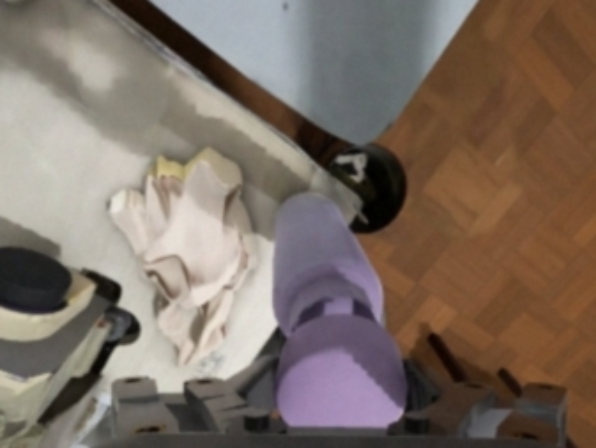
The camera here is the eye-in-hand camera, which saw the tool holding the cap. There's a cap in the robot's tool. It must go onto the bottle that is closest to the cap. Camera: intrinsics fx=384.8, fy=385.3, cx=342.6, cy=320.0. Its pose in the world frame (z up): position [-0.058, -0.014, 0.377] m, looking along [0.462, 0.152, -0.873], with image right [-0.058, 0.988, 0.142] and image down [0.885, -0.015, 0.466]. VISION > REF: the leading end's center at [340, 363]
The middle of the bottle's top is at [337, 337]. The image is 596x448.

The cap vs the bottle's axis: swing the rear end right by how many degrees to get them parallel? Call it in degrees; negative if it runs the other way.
9
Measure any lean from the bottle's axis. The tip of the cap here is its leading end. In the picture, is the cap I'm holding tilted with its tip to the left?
No
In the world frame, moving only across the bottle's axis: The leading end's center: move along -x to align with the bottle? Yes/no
No
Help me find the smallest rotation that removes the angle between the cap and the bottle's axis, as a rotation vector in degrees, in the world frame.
[-8, -4, 0]
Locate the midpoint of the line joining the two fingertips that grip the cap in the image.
[340, 377]
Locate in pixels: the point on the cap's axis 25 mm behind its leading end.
[340, 401]
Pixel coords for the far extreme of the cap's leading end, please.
[351, 406]
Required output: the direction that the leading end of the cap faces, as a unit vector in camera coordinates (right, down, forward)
[0.00, -0.53, 0.85]
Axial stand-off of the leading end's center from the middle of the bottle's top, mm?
28.0 mm
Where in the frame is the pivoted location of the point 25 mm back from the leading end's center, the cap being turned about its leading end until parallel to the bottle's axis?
[349, 397]
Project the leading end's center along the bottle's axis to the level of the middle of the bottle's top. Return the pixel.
[333, 333]
